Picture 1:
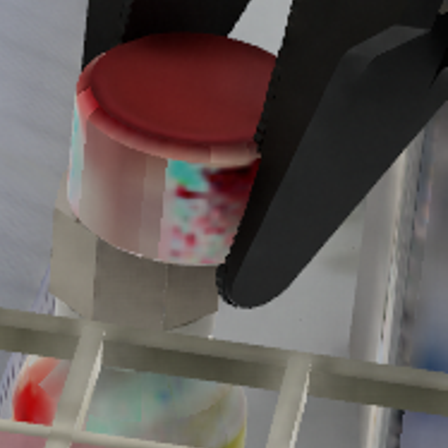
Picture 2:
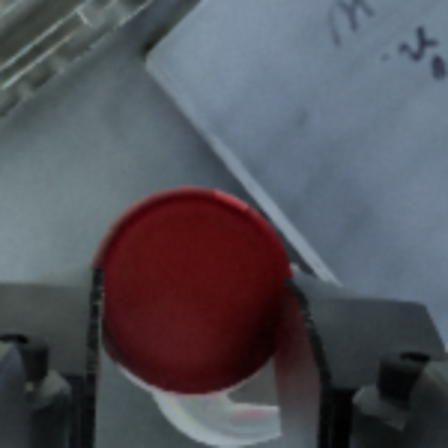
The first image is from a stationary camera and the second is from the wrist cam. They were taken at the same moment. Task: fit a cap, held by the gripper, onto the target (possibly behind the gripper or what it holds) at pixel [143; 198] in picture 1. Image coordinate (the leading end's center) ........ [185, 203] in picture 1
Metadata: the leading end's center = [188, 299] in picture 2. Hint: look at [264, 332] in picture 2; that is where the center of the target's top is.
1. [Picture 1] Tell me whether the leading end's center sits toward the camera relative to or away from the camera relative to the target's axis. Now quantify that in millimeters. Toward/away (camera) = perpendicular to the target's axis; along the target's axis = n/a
toward, 9.0 mm
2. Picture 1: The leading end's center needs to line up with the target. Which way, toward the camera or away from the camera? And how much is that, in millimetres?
away, 9.0 mm
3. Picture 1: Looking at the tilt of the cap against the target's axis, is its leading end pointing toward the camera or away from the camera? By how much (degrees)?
away, 2 degrees
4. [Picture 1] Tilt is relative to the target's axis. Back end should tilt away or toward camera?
away
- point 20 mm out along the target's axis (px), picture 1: [155, 19]
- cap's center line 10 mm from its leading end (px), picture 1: [195, 114]
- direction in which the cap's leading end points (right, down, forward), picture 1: [-0.03, 0.84, 0.54]
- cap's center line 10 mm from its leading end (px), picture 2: [190, 291]
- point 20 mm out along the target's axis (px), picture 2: [283, 317]
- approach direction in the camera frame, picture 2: [0.01, 0.30, 0.95]
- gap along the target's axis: 5.1 mm
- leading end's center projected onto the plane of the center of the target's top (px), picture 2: [185, 303]
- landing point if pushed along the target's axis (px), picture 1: [182, 249]
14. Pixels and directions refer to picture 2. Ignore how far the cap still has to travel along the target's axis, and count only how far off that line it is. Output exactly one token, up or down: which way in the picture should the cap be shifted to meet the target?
down
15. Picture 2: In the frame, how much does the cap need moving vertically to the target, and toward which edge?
3.3 mm, toward the bottom edge
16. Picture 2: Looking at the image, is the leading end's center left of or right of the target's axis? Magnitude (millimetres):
left, 9.4 mm
